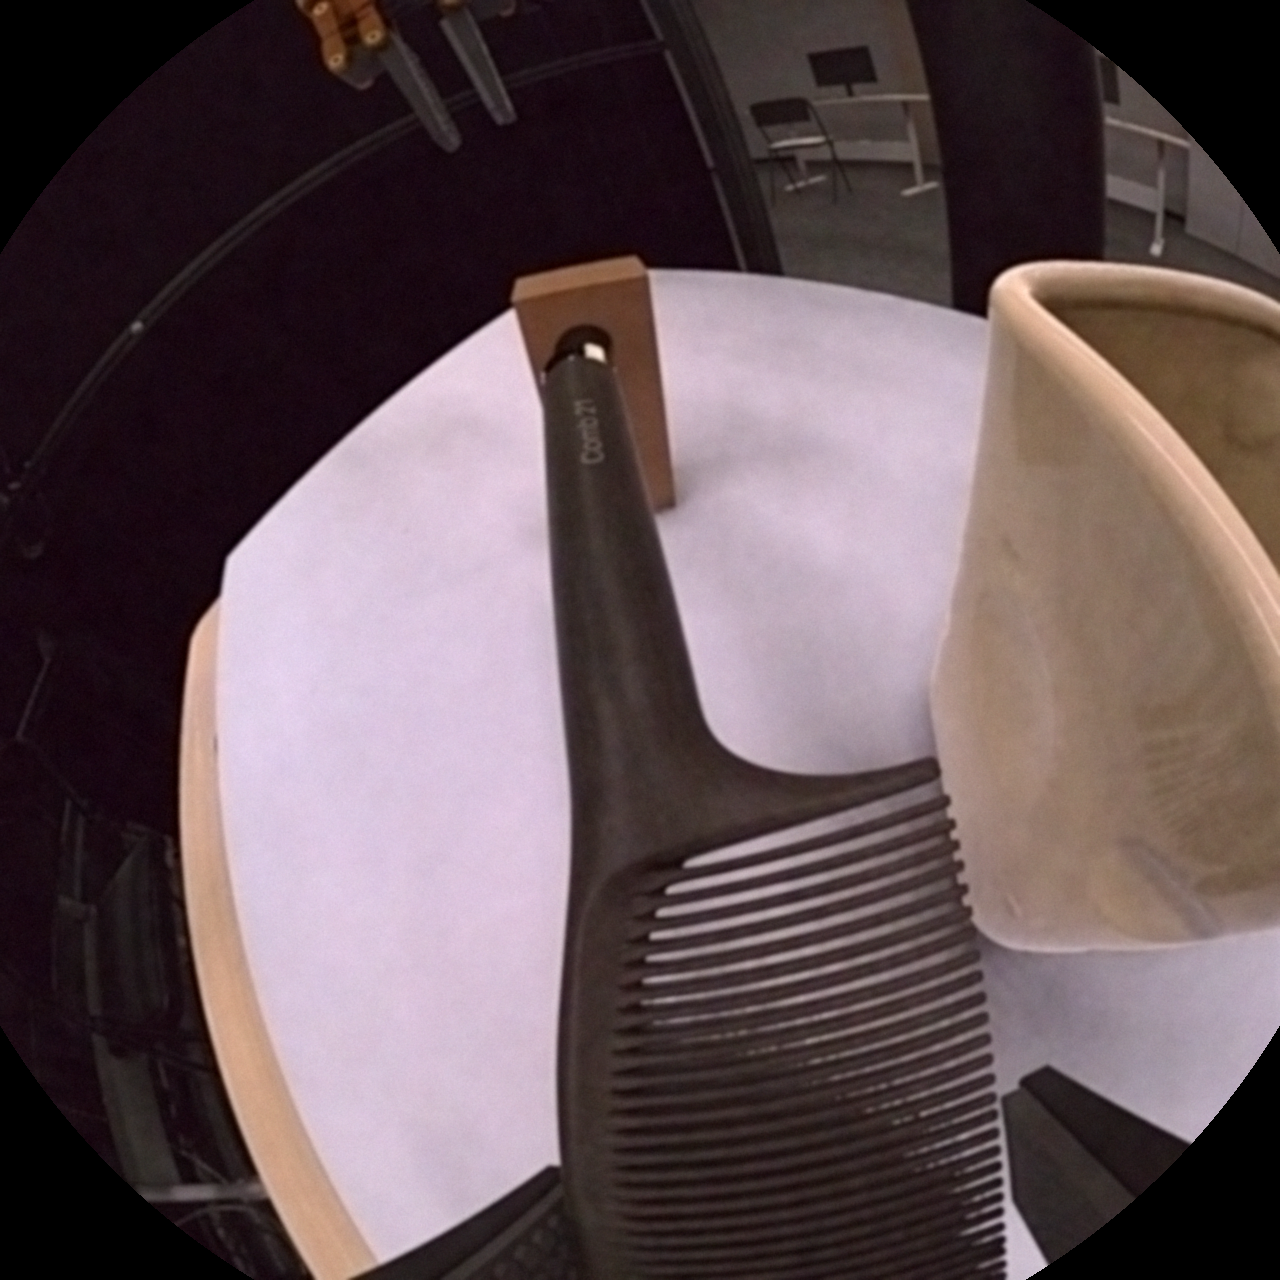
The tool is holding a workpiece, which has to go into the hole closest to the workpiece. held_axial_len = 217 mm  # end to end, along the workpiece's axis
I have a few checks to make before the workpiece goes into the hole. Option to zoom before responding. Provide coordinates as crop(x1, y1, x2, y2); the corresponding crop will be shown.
crop(390, 250, 740, 600)
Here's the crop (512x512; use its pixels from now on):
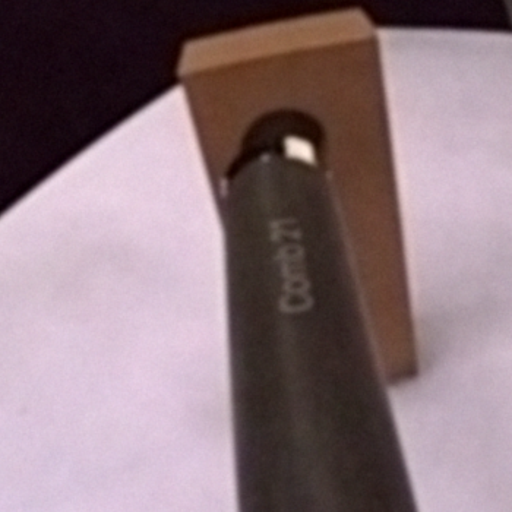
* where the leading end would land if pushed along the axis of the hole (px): [267, 121]
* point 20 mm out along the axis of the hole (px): [289, 183]

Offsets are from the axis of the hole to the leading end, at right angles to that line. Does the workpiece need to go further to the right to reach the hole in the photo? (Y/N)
Y
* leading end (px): [275, 179]

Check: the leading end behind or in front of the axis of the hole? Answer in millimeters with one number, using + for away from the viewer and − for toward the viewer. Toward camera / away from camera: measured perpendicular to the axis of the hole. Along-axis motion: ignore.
-7

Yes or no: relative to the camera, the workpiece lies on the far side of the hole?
No
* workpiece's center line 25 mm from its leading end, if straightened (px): [284, 244]
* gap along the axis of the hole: 34 mm
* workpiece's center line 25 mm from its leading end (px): [287, 256]
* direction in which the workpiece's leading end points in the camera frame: [-0.16, -0.84, 0.52]
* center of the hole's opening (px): [283, 149]

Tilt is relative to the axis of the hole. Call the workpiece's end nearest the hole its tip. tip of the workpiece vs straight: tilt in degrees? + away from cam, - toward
-5°

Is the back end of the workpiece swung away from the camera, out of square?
Yes
